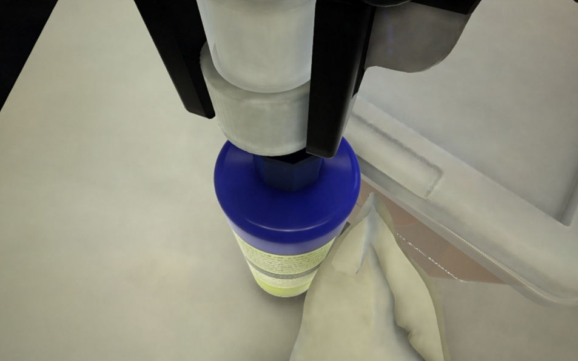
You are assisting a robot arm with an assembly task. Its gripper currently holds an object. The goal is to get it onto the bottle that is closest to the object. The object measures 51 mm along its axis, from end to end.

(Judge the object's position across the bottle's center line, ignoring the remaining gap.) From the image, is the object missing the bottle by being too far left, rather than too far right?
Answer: Yes
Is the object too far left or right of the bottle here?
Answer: left
